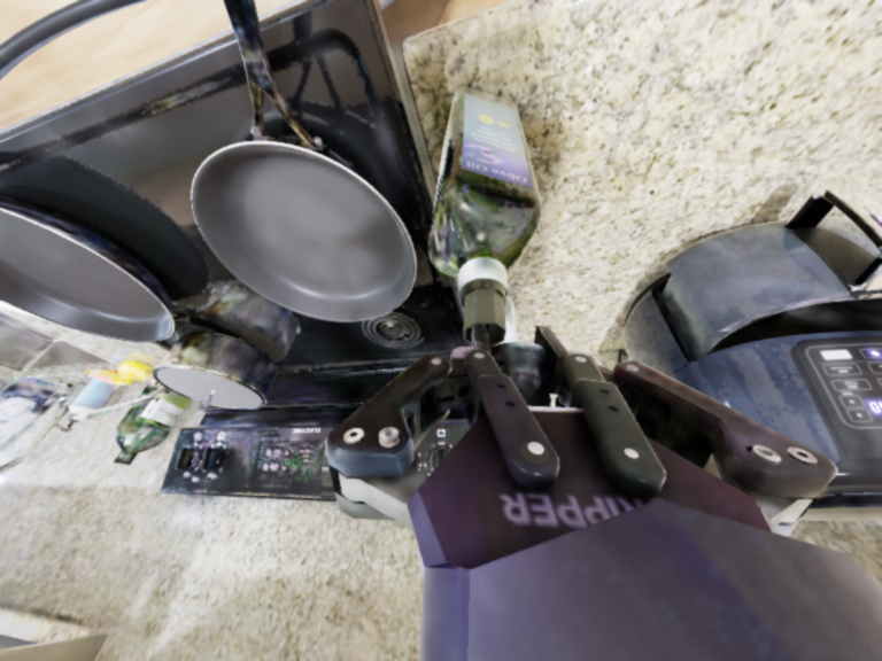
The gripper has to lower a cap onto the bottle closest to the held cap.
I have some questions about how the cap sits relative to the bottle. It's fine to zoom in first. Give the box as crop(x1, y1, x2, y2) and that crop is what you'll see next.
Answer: crop(370, 240, 570, 440)
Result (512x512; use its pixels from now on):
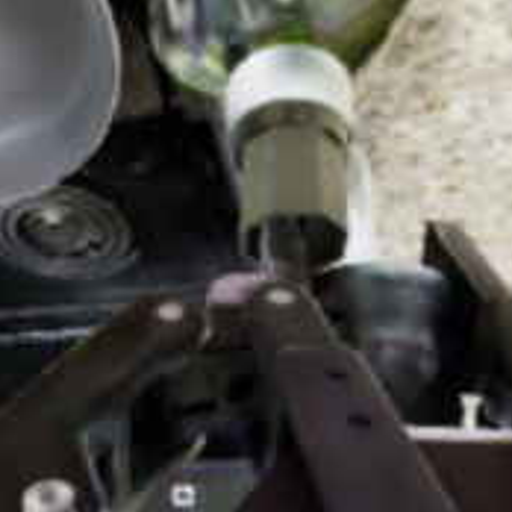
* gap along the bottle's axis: 14.8 mm
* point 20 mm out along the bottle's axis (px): [294, 321]
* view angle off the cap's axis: 69.0°
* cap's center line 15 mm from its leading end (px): [375, 361]
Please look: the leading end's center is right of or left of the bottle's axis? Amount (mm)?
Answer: right, 15.9 mm
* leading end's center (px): [370, 290]
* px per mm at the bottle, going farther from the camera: 2.6
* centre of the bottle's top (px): [292, 244]
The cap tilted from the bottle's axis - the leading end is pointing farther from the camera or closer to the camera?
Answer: closer
